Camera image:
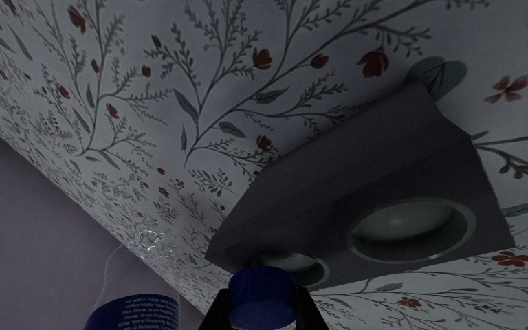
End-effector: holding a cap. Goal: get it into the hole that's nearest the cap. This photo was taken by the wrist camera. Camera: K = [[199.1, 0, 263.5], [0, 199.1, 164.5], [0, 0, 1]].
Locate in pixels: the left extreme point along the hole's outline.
(251, 267)

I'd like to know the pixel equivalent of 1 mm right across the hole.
2.1

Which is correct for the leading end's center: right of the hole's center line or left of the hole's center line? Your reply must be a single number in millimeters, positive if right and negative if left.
-11.0

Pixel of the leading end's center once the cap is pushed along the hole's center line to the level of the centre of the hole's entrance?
(263, 268)

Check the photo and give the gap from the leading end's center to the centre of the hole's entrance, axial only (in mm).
7.1

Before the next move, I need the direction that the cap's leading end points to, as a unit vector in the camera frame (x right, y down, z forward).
[-0.03, -0.53, 0.85]

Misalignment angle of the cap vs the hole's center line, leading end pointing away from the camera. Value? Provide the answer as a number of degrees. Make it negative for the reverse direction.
6

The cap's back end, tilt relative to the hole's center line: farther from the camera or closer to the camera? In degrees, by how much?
6 degrees closer

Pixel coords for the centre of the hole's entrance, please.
(287, 271)

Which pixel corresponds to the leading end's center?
(262, 285)

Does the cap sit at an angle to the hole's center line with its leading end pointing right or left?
left
